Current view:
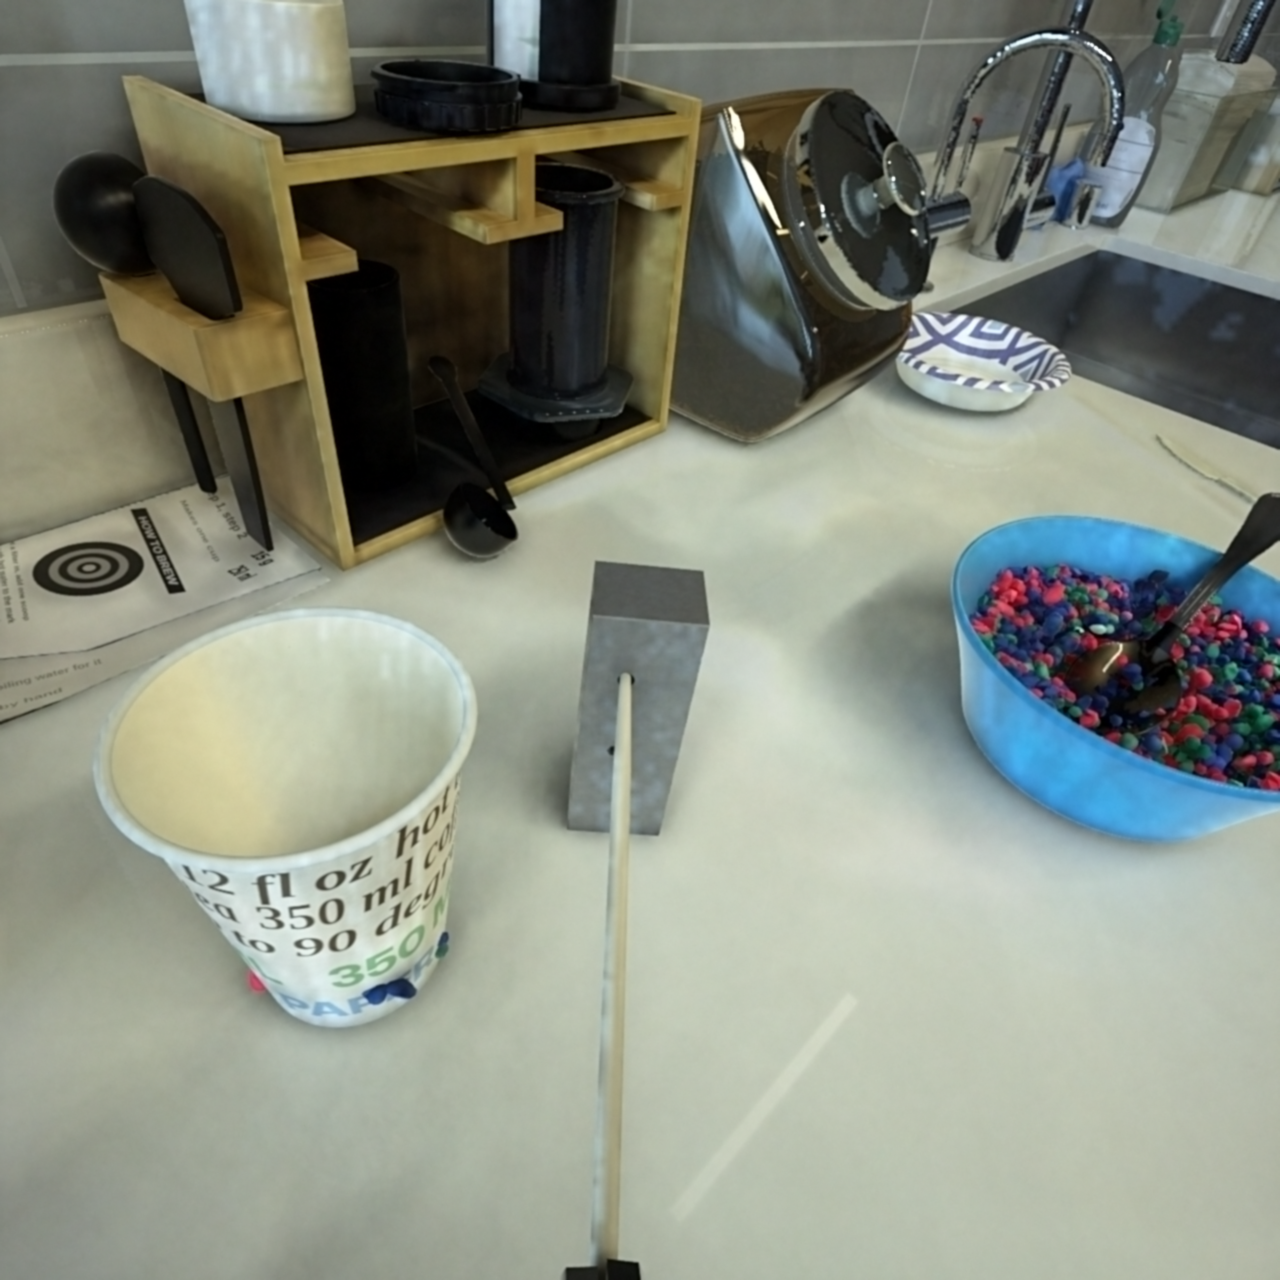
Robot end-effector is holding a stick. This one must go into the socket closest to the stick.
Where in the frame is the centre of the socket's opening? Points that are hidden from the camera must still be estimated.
[626, 680]
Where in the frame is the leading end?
[625, 676]
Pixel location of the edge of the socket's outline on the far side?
[626, 686]
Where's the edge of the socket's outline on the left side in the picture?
[617, 680]
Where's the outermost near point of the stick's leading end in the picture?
[625, 672]
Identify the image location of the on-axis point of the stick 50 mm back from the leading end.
[620, 798]
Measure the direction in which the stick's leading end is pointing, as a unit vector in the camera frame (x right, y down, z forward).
[0.01, -0.65, 0.76]
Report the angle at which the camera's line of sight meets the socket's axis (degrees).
44°
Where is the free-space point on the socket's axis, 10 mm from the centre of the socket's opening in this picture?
[626, 702]
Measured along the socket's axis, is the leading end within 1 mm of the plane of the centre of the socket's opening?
yes
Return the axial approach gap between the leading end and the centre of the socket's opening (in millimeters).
0 mm
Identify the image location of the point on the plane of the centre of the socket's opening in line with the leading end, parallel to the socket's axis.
[625, 675]
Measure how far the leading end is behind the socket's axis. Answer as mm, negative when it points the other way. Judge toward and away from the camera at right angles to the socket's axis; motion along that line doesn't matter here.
-2
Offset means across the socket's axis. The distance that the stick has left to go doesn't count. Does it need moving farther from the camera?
Yes.
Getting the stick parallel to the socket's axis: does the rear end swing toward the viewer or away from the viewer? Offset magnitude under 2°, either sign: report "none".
none
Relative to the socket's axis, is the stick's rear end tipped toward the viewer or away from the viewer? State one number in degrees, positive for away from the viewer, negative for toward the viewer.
-1
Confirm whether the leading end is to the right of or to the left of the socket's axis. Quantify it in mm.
0 mm
